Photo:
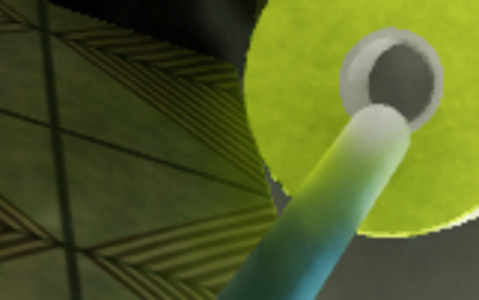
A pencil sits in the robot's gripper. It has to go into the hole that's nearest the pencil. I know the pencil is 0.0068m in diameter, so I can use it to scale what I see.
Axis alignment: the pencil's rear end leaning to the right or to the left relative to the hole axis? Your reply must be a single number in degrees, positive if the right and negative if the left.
1

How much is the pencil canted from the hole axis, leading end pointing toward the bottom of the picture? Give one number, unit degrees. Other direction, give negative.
-14

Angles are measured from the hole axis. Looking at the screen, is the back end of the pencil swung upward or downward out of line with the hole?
downward

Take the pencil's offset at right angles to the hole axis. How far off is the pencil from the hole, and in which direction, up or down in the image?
5.4 mm down

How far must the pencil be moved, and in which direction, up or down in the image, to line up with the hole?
5.4 mm up

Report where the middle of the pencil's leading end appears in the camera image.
[380, 133]

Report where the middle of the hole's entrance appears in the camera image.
[390, 82]

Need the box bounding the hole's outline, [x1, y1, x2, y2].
[347, 37, 435, 128]

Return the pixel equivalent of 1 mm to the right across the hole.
9.1

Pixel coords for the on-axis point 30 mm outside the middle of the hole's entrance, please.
[336, 76]

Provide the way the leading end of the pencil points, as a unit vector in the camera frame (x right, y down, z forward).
[0.26, -0.42, 0.87]

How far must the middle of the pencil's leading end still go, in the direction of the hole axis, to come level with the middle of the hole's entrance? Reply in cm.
Hard to tell from nearly end-on: roughly 0.00 to 1.80 cm. A side view would help.

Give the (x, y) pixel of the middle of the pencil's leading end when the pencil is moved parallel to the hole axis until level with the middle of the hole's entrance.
[388, 133]

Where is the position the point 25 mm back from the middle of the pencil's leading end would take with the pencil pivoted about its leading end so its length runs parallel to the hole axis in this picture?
[333, 134]
